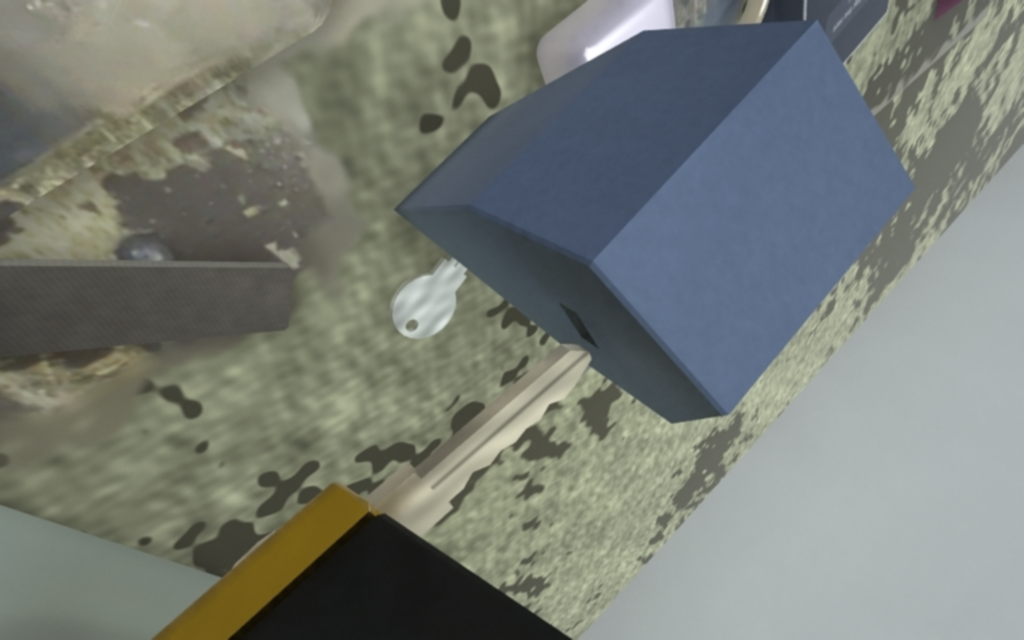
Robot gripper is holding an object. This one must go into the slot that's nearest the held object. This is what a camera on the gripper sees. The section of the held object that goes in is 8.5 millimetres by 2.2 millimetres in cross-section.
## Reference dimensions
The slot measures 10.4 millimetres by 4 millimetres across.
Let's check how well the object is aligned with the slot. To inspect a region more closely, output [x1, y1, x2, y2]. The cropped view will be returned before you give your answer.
[410, 250, 660, 500]
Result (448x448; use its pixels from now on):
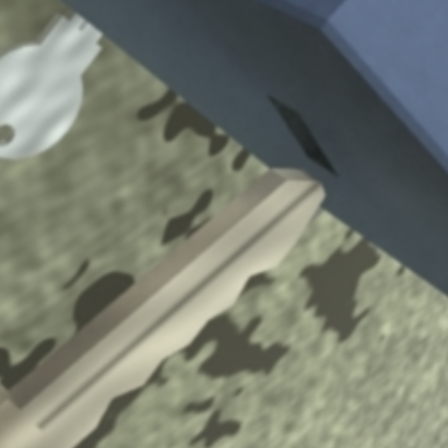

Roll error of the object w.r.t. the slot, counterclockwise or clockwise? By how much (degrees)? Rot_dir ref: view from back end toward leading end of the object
0°

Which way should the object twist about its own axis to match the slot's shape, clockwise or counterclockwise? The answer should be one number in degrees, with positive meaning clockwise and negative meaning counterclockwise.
0

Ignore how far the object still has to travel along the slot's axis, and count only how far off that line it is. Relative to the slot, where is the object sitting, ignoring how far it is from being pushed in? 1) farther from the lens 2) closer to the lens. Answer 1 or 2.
2

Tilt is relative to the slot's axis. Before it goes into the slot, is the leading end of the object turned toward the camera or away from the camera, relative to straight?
away

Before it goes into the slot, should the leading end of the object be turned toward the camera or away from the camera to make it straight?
toward

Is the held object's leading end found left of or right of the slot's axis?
Right

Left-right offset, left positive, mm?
-3.3 mm

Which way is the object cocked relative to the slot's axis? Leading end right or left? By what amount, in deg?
6° right

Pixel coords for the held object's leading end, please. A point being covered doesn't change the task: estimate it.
(313, 179)

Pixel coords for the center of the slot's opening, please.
(303, 137)

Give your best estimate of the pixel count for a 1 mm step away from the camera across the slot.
2.2

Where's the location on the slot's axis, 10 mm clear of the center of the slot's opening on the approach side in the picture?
(235, 212)

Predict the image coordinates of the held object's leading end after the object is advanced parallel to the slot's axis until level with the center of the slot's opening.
(339, 150)

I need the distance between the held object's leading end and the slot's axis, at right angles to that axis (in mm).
6.4
